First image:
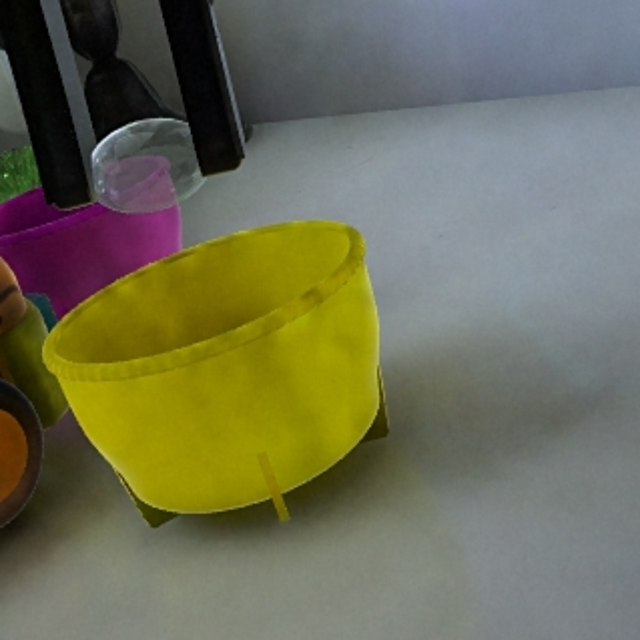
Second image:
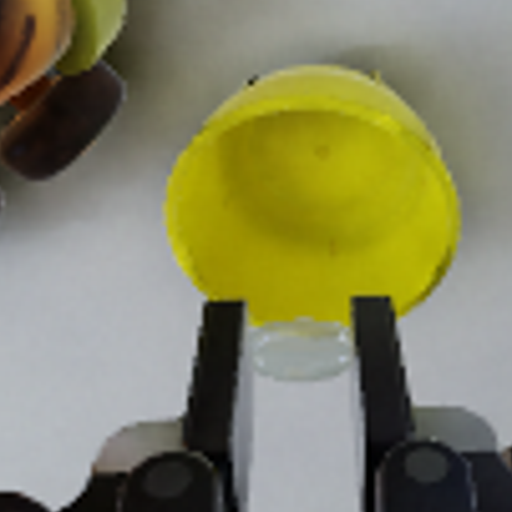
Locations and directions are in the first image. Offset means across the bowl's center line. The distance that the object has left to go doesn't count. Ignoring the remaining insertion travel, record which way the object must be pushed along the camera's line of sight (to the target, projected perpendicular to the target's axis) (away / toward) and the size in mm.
Away, 7 mm

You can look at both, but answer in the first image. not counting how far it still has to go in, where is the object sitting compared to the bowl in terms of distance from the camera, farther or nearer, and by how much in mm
nearer, 7 mm

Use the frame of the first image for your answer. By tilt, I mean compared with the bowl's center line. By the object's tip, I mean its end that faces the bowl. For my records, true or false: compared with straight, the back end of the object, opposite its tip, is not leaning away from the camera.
True

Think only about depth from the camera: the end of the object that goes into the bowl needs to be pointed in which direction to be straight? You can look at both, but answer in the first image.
Toward the camera

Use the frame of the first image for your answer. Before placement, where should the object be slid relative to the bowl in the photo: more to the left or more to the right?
It should be slid more to the right.
